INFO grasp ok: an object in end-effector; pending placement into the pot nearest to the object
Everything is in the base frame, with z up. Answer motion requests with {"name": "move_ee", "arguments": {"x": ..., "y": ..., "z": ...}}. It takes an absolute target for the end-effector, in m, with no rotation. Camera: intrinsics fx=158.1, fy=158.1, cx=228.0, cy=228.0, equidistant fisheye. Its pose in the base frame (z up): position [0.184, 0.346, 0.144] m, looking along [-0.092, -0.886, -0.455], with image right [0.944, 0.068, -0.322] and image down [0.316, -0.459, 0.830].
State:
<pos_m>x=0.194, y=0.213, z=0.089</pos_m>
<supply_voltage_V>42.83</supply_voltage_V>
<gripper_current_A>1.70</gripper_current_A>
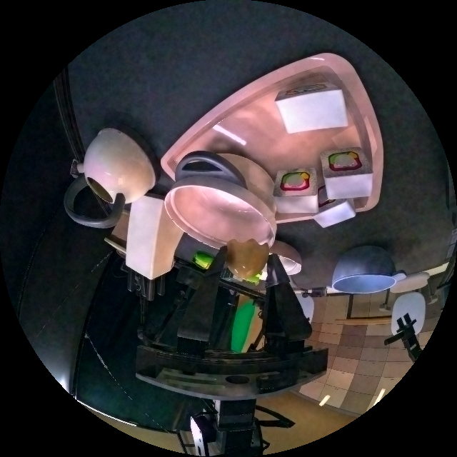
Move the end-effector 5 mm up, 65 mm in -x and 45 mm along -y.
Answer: {"name": "move_ee", "arguments": {"x": 0.129, "y": 0.168, "z": 0.094}}
